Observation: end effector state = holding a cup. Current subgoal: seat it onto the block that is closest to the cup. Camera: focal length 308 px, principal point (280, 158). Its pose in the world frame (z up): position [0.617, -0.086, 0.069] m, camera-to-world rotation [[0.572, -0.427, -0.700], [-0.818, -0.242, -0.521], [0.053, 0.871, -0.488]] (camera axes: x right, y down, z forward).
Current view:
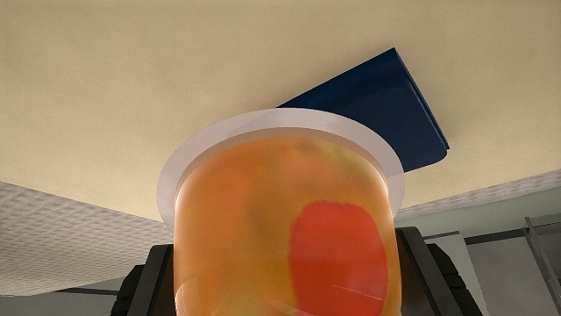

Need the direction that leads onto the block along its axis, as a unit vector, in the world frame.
[0.00, 0.00, -1.00]
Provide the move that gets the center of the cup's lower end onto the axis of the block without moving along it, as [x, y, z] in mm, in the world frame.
[21.2, -22.5, 0.0]
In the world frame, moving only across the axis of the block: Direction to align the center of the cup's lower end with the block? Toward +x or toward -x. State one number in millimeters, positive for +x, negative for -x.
+21
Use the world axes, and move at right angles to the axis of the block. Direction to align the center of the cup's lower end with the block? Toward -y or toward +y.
-y
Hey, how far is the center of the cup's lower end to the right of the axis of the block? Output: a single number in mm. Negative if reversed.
-31
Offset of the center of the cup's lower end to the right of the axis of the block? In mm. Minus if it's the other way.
-31
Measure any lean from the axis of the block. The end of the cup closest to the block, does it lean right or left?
It leans left.
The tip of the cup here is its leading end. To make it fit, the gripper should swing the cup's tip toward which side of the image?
Right
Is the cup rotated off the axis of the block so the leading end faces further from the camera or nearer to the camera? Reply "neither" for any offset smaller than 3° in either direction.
further
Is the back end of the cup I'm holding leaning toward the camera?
Yes.
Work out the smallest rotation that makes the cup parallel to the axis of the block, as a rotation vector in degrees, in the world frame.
[10, -15, 0]
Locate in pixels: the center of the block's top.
(356, 155)
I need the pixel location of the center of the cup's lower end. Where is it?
(280, 212)
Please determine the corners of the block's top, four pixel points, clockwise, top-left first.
(247, 151), (405, 78), (452, 158), (329, 196)
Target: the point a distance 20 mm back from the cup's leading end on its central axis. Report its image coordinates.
(284, 262)
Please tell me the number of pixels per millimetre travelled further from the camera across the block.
1.2
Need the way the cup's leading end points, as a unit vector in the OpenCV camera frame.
[-0.05, -0.68, 0.73]
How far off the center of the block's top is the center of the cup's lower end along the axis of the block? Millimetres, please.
20 mm
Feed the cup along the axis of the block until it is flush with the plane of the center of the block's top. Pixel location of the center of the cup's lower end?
(278, 164)
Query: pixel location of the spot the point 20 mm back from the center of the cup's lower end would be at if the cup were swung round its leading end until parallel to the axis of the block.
(283, 269)
